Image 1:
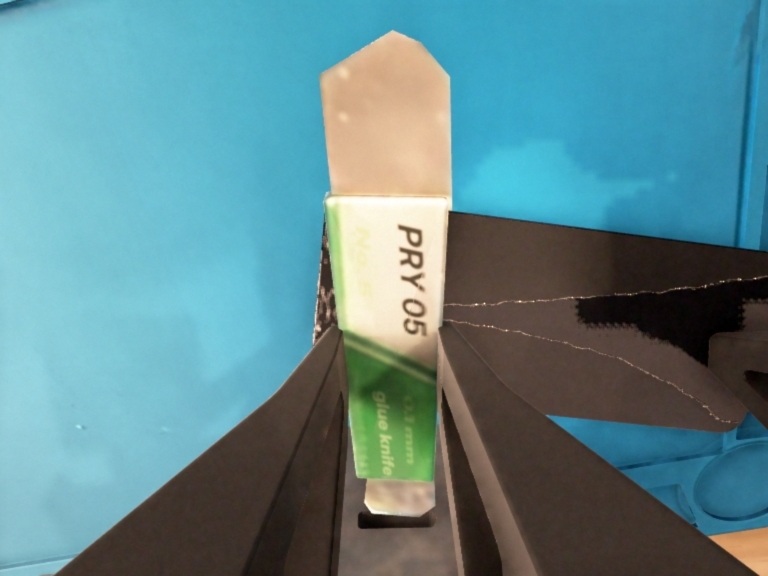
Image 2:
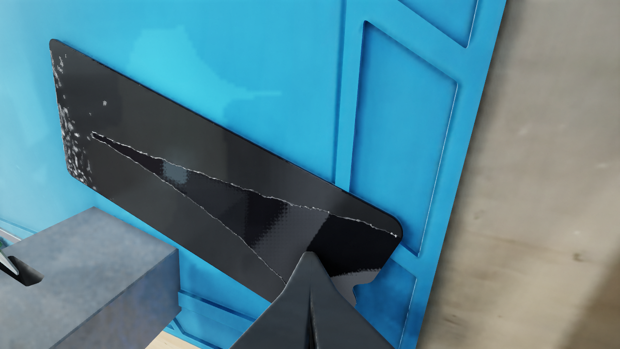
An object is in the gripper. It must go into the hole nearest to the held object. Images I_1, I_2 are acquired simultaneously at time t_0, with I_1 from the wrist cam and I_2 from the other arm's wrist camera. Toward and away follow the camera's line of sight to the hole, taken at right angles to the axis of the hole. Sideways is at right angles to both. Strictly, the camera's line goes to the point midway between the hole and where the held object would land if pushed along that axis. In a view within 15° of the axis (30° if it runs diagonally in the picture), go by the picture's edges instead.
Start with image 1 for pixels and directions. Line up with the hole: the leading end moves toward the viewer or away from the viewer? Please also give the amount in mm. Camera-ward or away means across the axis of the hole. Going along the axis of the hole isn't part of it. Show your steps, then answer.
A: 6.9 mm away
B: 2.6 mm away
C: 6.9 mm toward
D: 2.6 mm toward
Image 1: leading end at (397, 515), hole at (397, 519)
Image 2: leading end at (9, 267), hole at (19, 270)
Let g be the gap along the axis, d the offset away from image 1's camera, and s the offset to the right in image 1
s ≈ 0.2 mm
In image 1 it looks 0.9 mm out along the axis: 0.67 g + 0.74 d = 0.9
In image 2 it looks -2.4 mm across the axis (right is positive): 0.96 d + 0.26 s = -2.4
Solving: g = 4.2 mm, d = -2.6 mm
Answer: B
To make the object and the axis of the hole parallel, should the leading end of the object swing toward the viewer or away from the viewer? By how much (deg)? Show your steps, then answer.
If it were straight, the object would be seen about 42° from end-on
It's seen about 33° from end-on
Its rear end leans 42 - 33 = 9° toward the viewer, so its leading end points away from the viewer
Answer: 9 degrees toward
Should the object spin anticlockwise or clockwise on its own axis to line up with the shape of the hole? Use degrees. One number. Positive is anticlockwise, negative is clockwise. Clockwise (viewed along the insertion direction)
+3
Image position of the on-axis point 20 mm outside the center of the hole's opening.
(396, 467)
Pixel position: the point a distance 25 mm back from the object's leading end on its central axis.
(397, 459)
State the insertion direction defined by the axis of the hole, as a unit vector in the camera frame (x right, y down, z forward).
[0.02, 0.92, 0.40]
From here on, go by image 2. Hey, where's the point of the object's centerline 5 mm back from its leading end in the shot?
(2, 260)
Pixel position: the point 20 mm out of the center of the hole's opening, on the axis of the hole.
(4, 235)
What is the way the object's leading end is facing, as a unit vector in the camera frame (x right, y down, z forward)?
[-0.11, 0.79, 0.60]
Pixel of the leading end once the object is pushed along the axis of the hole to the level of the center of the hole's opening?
(12, 275)
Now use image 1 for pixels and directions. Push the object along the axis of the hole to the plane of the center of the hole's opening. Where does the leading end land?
(397, 526)
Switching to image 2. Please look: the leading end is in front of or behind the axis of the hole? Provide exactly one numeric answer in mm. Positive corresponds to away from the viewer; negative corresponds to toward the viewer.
-0.8
